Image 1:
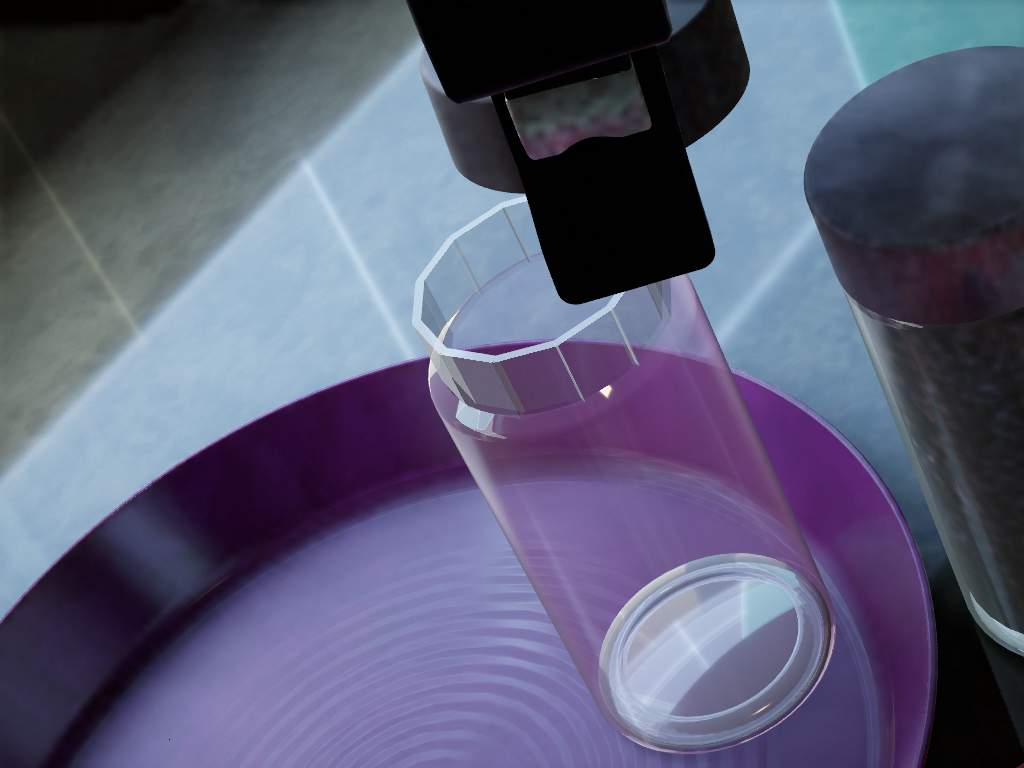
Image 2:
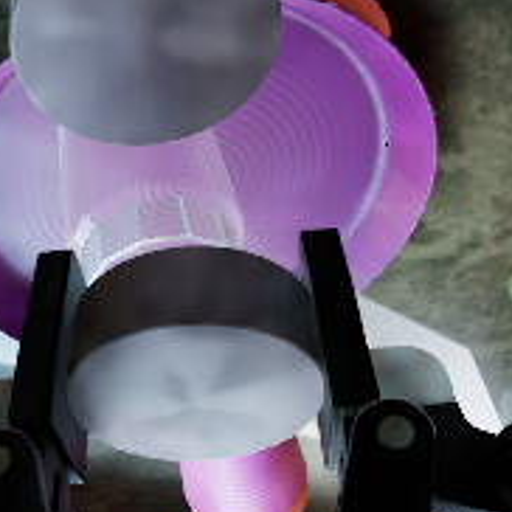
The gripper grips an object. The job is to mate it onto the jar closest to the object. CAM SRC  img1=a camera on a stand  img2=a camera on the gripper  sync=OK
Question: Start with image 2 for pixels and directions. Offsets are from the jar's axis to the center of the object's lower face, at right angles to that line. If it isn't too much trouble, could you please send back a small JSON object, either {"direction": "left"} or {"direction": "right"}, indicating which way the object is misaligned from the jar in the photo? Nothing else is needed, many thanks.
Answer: {"direction": "right"}
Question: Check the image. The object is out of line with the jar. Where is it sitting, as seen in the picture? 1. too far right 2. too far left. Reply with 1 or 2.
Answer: 1
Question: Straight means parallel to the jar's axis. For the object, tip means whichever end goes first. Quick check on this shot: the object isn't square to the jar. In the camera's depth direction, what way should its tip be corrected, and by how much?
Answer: Toward the camera, 4°
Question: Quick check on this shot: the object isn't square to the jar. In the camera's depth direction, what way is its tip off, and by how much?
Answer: Away from the camera, 4°
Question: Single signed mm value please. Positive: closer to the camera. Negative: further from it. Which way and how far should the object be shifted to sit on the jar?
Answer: -19.5
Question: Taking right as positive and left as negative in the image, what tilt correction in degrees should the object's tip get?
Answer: -9°
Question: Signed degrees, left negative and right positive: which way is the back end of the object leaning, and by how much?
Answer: -9°
